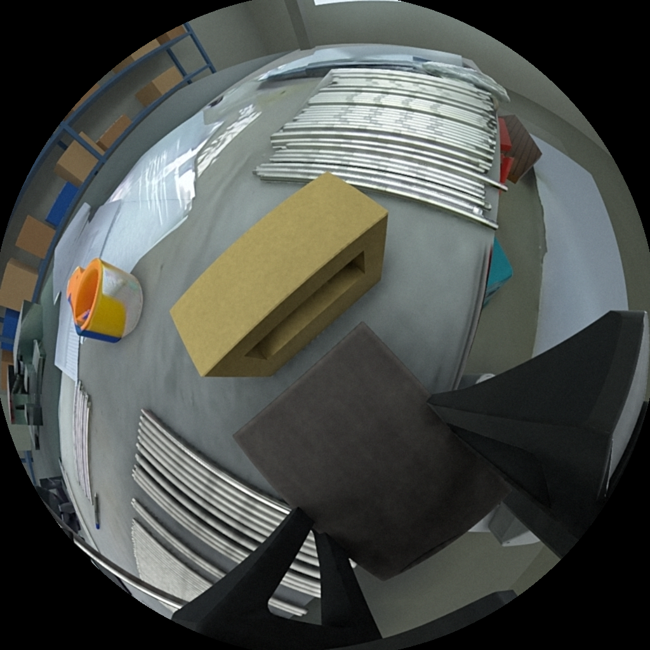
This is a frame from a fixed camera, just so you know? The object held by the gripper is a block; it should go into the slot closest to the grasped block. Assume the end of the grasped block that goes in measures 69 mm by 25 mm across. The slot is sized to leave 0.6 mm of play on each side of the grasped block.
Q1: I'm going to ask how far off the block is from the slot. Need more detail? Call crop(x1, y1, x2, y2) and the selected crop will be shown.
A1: crop(40, 160, 440, 560)
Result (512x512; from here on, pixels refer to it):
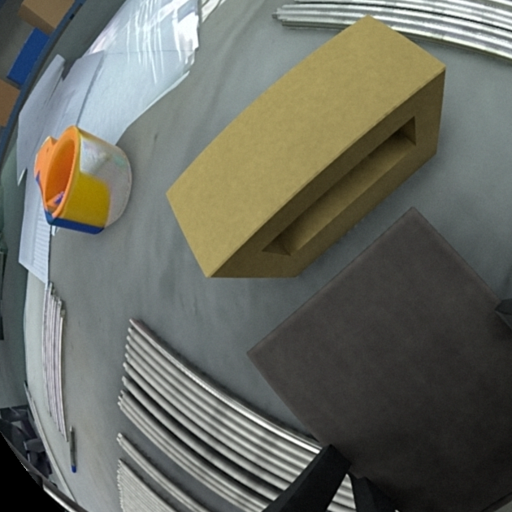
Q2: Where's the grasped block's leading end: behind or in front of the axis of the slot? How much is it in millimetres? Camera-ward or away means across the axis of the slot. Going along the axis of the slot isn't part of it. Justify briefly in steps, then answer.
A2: Leading end at [333, 286], slot at [345, 192]
Gap along the axis ≈ 24.8 mm
Pushed straight in, it lands at [289, 229]
Its miss has a component of 7.3 px toward the viewer
Scale that way ≈ 1.04 px/mm
Offset = 7.3 / 1.04 = 7.0 mm
Final answer: 7.0 mm in front
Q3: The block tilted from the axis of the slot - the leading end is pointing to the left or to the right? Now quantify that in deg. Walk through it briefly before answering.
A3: Leading end at [333, 286]
50 mm back along its center line: [435, 399]
If it were straight, that would be at [433, 400]
The difference has a component of 2.6 px to the right
At about 3.1 px/mm, that's 2.6 / 3.1 = 0.8 mm
Its back end leans asin(0.8 / 50) = 1° that way, so its leading end points to the left
Final answer: 1° left
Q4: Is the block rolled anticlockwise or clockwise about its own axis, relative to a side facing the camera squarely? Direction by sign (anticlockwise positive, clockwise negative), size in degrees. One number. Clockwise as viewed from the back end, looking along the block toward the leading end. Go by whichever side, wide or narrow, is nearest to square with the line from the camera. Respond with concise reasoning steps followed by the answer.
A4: Across its leading end, its midline runs from [263, 346] to [413, 214]
Square to the camera, that would run from [253, 349] to [411, 220]
So it's rolled about 14° anticlockwise
Final answer: 14
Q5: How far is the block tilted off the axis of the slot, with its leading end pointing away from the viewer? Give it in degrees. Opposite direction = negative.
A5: 1
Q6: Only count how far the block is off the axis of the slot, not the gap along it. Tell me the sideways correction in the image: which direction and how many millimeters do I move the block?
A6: Right, 23.8 mm
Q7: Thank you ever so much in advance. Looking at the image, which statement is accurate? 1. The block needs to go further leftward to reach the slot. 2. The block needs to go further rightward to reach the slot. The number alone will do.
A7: 2
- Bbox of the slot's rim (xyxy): [260, 115, 416, 256]
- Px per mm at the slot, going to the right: 2.7
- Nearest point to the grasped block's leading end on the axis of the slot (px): [390, 243]
